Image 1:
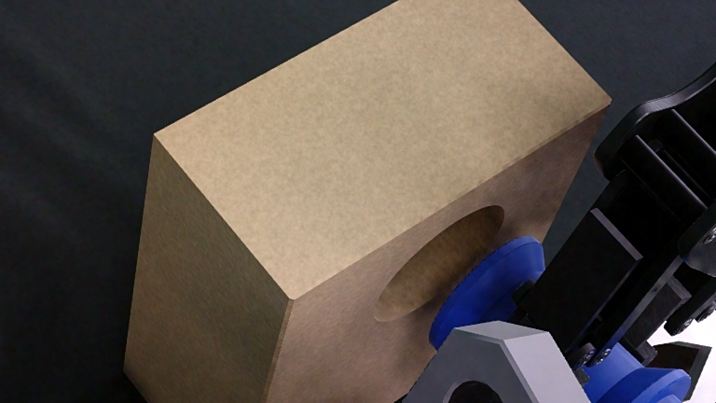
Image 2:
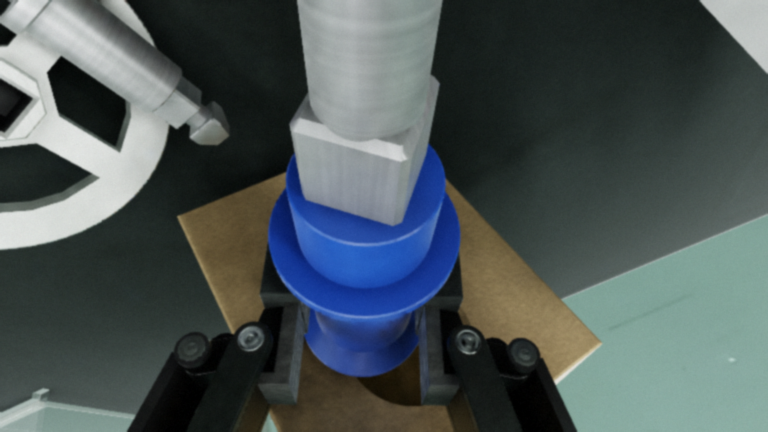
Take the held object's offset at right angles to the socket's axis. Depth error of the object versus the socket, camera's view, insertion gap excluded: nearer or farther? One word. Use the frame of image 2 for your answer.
farther
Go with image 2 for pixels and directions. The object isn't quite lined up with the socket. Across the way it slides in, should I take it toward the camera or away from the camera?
toward
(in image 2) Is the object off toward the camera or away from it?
away
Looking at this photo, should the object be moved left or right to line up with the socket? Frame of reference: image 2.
It should be moved right.
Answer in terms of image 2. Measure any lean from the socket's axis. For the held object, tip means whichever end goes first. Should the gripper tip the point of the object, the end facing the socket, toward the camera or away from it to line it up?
Toward the camera
